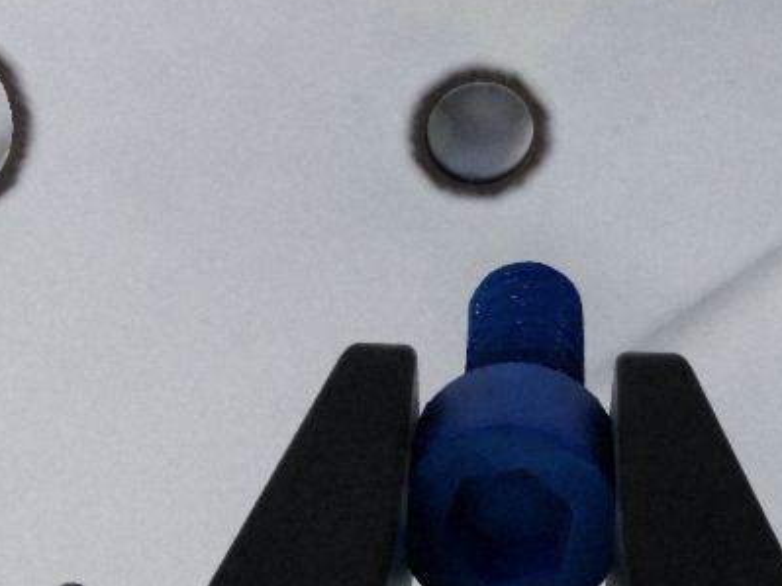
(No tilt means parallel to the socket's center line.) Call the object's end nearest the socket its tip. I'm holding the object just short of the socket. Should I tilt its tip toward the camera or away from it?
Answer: Toward the camera.

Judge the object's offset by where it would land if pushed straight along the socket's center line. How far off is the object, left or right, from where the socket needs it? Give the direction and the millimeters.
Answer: 4.9 mm right

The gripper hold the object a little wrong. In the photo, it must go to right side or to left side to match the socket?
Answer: Left side

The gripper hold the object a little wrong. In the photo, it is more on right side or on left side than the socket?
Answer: Right side

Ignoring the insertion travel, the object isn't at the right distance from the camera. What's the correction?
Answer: Move it farther from the camera.

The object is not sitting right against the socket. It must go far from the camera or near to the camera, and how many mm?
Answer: Far from the camera, by 2.7 mm.

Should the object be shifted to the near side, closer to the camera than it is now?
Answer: No
